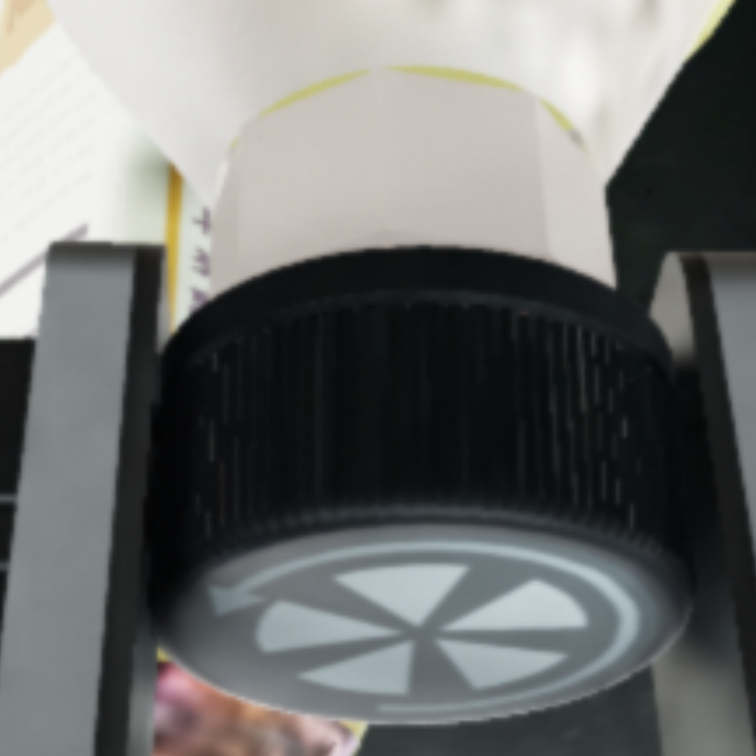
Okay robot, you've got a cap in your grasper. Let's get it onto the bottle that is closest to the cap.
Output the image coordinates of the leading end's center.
(416, 384)
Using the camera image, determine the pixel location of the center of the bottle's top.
(413, 356)
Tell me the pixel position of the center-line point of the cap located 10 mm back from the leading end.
(419, 533)
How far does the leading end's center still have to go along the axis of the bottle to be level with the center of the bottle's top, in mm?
2.0 mm
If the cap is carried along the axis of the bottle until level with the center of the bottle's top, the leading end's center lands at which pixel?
(415, 356)
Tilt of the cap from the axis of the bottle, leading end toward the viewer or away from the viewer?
toward
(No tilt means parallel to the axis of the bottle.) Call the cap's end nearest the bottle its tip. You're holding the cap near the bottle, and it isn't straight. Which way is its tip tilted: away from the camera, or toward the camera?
toward
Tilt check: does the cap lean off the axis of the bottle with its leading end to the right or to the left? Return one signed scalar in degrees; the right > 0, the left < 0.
1
